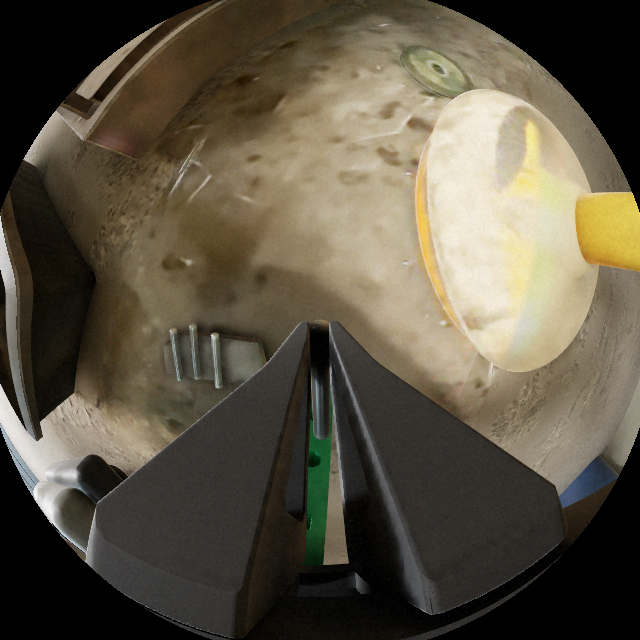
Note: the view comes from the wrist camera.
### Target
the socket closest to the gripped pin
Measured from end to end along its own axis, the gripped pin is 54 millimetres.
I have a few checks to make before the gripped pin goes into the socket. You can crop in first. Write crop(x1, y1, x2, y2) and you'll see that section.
crop(250, 370, 380, 500)
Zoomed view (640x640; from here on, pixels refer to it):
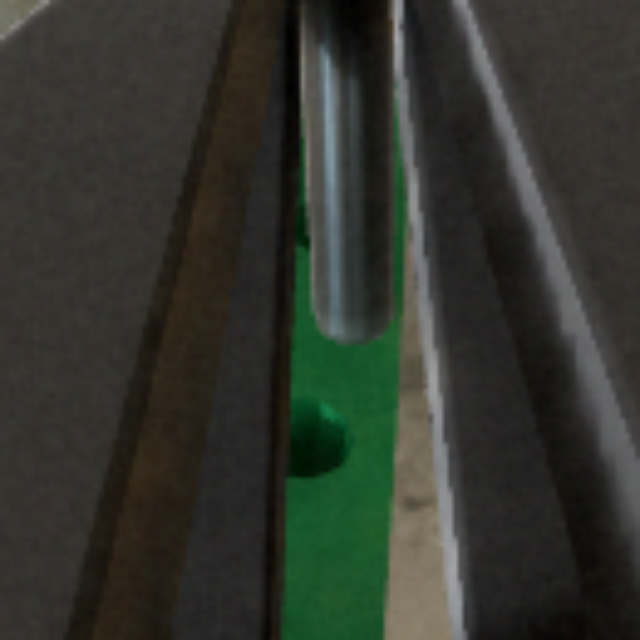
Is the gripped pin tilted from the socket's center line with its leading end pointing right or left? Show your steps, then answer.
Leading end at (354, 324)
30 mm back along its center line: (347, 54)
If it were straight, that would be at (389, 52)
The difference has a component of 41.3 px left
At about 12.74 px/mm, that's 41.3 / 12.74 = 3.2 mm
Its back end leans asin(3.2 / 30) = 6° that way, so its leading end points right
So: right
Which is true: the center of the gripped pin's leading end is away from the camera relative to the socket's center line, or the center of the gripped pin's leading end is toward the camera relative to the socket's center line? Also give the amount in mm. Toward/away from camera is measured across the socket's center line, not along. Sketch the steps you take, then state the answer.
Leading end at (354, 324), socket at (299, 437)
Gap along the axis ≈ 21.0 mm
Pushed straight in, it lands at (335, 463)
Its miss has a component of 21.8 px toward the camera
Scale that way ≈ 7.0 px/mm
Offset = 21.8 / 7.0 = 3.1 mm
So: toward, 3.1 mm
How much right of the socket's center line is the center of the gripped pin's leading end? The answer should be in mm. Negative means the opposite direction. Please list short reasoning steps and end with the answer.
Leading end at (354, 324), socket at (299, 437)
Gap along the axis ≈ 21.0 mm
Pushed straight in, it lands at (335, 463)
Its miss has a component of 39.3 px right
Scale that way ≈ 9.69 px/mm
Offset = 39.3 / 9.69 = 4.1 mm
So: 4.1
